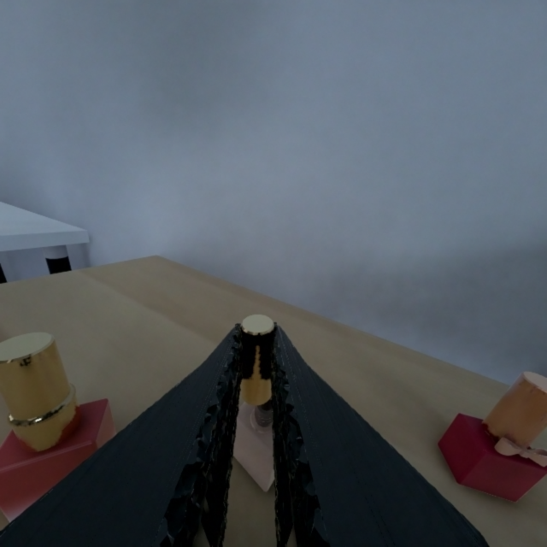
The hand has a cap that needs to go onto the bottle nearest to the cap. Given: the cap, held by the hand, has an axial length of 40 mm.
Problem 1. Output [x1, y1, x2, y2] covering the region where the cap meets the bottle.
[200, 320, 310, 430]
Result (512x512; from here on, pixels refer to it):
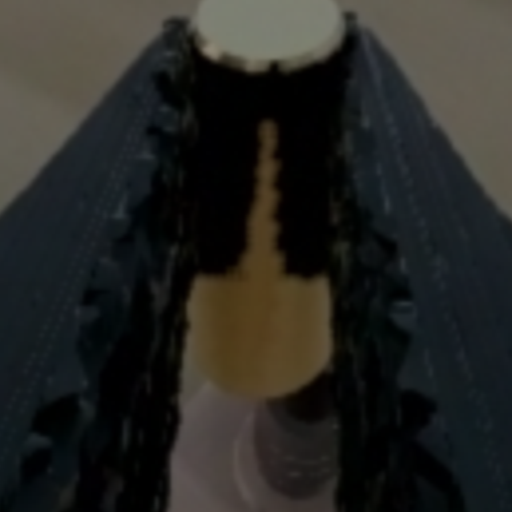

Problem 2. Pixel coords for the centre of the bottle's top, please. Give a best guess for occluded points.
[308, 393]

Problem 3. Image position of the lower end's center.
[262, 325]

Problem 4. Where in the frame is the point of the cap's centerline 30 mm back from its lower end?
[266, 98]

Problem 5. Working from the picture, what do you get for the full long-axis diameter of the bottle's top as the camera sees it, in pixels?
93 px

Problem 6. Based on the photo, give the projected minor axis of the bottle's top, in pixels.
86 px

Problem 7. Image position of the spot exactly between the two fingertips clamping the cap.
[268, 66]

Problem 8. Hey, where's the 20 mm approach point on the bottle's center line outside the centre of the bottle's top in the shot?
[332, 260]

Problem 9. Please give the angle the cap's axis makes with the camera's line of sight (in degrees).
38°

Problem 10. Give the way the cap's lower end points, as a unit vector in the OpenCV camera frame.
[-0.04, 0.93, 0.35]

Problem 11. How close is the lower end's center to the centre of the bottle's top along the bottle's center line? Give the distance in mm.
10.2 mm

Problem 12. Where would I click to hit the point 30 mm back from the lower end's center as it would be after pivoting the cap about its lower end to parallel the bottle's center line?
[294, 100]

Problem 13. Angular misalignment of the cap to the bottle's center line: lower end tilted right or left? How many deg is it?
Right, 5°

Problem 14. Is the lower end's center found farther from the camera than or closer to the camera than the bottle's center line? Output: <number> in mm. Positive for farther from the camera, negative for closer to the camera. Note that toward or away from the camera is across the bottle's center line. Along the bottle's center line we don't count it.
-0.9

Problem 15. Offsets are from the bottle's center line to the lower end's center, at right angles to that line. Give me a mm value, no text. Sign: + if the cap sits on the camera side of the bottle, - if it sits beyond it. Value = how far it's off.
0.9

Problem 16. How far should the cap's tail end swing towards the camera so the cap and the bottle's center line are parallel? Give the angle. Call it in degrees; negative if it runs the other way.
-1

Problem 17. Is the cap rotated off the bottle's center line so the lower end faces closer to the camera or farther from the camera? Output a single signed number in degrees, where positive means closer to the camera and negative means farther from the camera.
-1
